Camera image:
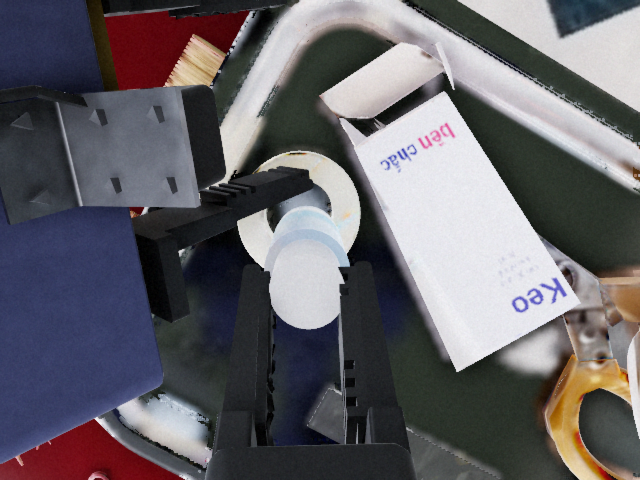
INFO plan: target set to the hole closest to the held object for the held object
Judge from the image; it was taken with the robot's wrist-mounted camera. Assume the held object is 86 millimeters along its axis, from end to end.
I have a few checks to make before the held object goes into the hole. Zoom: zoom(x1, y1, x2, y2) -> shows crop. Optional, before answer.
zoom(230, 160, 400, 330)
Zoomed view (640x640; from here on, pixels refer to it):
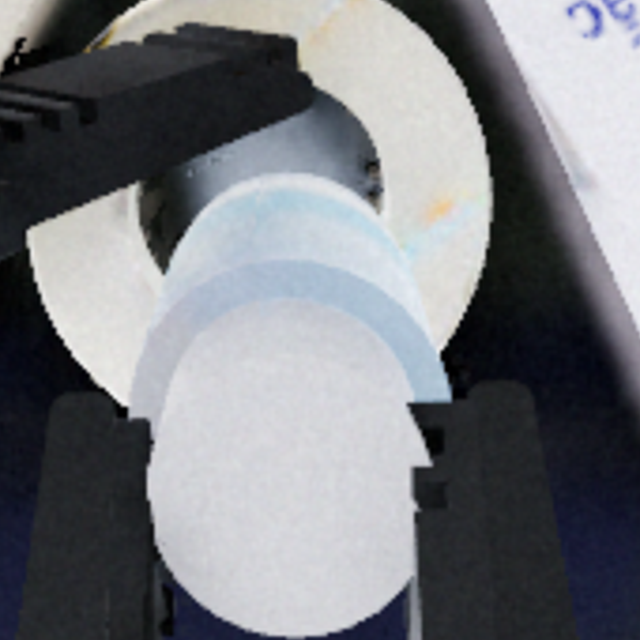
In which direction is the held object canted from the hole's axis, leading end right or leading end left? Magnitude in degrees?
right, 1°
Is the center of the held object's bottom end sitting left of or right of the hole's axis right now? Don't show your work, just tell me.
right
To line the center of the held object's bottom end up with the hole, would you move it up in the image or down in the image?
up
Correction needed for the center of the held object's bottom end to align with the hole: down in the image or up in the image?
up
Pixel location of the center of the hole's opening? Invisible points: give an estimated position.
(258, 209)
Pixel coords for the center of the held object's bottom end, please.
(290, 288)
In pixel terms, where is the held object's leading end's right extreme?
(408, 288)
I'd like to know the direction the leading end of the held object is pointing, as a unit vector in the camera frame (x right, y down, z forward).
[-0.02, -0.14, 0.99]
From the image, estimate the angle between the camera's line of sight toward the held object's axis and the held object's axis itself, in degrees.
8°
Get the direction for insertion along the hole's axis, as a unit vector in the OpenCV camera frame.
[-0.03, -0.14, 0.99]
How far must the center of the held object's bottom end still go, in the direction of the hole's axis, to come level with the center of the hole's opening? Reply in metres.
Hard to tell when looking along the axis: roughly 0.011 to 0.038 m. A side view would help.
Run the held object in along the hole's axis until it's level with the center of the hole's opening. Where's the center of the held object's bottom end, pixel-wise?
(288, 250)
